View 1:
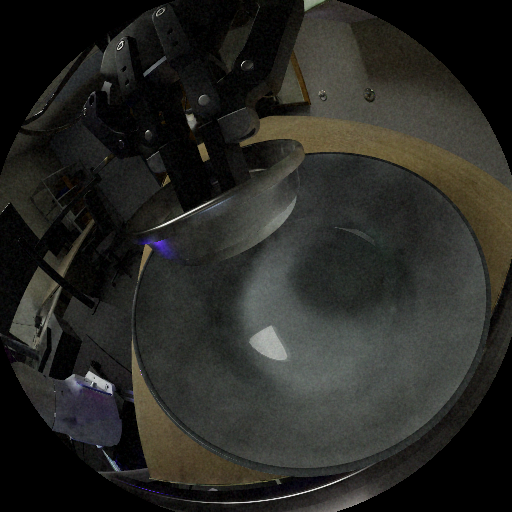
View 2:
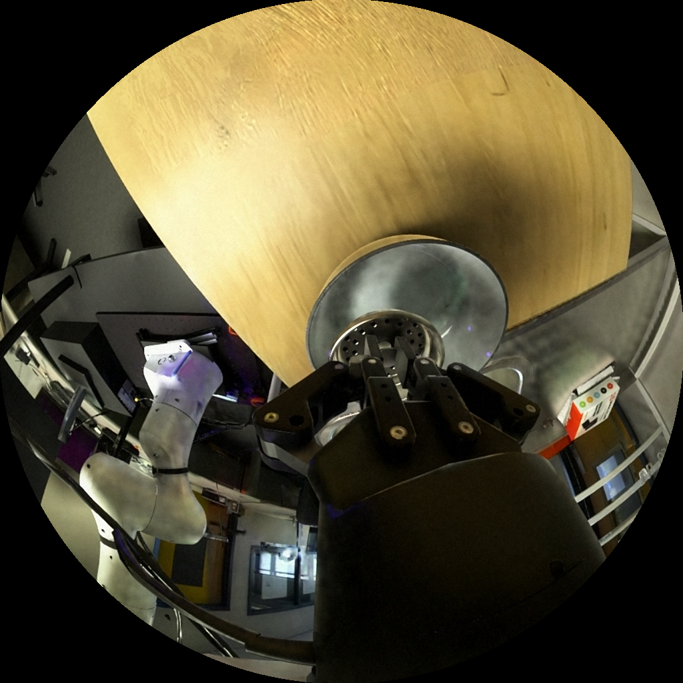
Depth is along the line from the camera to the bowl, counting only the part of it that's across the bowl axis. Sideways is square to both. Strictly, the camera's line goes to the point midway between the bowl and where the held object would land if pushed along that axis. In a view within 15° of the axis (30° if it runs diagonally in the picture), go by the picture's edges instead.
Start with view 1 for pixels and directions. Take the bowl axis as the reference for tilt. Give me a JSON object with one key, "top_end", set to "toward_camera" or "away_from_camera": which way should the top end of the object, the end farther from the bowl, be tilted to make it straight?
{"top_end": "toward_camera"}
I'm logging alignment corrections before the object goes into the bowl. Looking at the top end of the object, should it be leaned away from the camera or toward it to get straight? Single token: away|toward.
toward
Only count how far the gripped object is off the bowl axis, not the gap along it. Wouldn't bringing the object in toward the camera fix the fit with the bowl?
Yes
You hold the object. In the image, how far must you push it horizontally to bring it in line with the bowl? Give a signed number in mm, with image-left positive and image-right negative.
-25.7 mm
